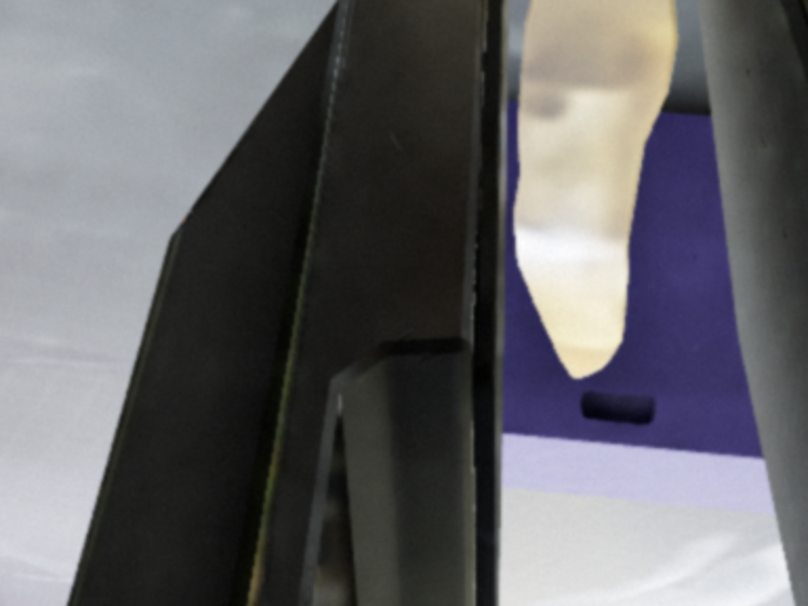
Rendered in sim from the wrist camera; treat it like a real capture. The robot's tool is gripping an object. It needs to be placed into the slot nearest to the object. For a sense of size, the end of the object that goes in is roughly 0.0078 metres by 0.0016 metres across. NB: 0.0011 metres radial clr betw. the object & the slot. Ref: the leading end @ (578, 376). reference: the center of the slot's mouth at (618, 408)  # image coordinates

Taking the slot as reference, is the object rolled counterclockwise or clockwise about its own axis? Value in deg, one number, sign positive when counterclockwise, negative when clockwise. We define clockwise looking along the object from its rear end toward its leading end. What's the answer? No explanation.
-3

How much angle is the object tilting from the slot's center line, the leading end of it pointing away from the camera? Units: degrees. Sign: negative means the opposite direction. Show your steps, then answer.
Leading end at (578, 376)
50 mm back along its center line: (595, 173)
If it were straight, that would be at (603, 181)
The difference has a component of 6.0 px farther from the camera
At about 9.87 px/mm, that's 6.0 / 9.87 = 0.6 mm
Its rear end leans asin(0.6 / 50) = 1° that way, so its leading end points closer to the camera
Answer: -1

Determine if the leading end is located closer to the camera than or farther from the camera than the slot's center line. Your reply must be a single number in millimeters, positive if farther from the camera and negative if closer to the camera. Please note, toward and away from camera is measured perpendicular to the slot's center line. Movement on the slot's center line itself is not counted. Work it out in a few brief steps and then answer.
Leading end at (578, 376), slot at (618, 408)
Gap along the axis ≈ 19.9 mm
Pushed straight in, it lands at (571, 431)
Its miss has a component of 33.4 px closer to the camera
Scale that way ≈ 7.82 px/mm
Offset = 33.4 / 7.82 = 4.3 mm
Answer: -4.3

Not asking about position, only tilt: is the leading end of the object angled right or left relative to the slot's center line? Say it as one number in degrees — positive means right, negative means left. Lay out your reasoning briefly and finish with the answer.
Leading end at (578, 376)
50 mm back along its center line: (595, 173)
If it were straight, that would be at (603, 181)
The difference has a component of 9.9 px left
At about 10.95 px/mm, that's 9.9 / 10.95 = 0.9 mm
Its rear end leans asin(0.9 / 50) = 1° that way, so its leading end points right
Answer: 1
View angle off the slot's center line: 19°
